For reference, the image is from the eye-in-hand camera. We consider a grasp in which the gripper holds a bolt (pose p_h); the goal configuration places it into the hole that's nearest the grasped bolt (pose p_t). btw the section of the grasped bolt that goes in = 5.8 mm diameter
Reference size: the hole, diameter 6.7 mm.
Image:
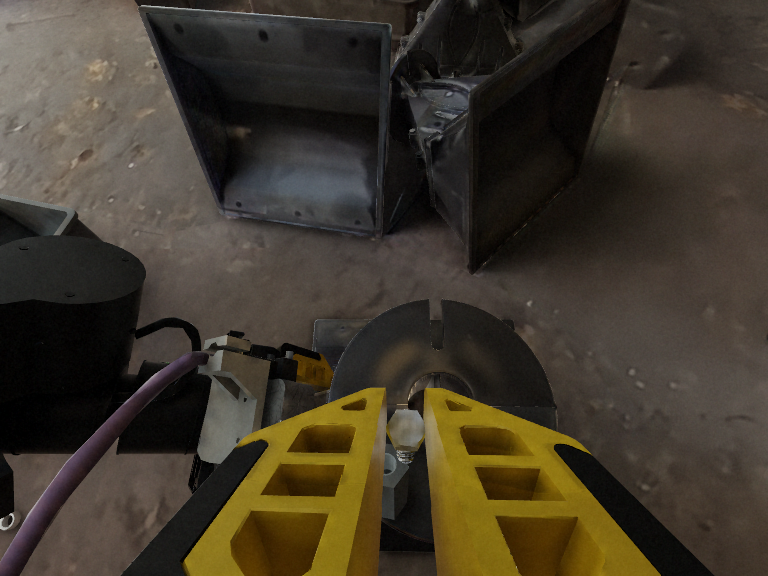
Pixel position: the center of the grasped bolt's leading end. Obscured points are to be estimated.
(405, 454)
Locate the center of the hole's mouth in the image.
(385, 464)
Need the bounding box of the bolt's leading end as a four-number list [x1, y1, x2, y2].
[396, 444, 415, 464]
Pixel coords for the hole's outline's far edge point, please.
(385, 454)
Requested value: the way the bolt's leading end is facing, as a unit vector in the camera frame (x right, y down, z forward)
[0.04, 0.67, 0.74]
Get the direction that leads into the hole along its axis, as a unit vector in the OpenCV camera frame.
[0.02, 0.74, 0.68]
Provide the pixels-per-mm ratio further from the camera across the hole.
2.9
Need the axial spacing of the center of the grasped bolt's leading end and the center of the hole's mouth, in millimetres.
17.1 mm
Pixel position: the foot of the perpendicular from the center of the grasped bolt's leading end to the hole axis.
(384, 443)
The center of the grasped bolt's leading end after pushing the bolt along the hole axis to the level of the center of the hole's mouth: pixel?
(404, 474)
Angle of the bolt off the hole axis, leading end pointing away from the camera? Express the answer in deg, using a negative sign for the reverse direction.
5
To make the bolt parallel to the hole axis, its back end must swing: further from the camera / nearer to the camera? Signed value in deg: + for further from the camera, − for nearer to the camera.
5
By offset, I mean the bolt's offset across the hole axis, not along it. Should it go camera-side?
No.
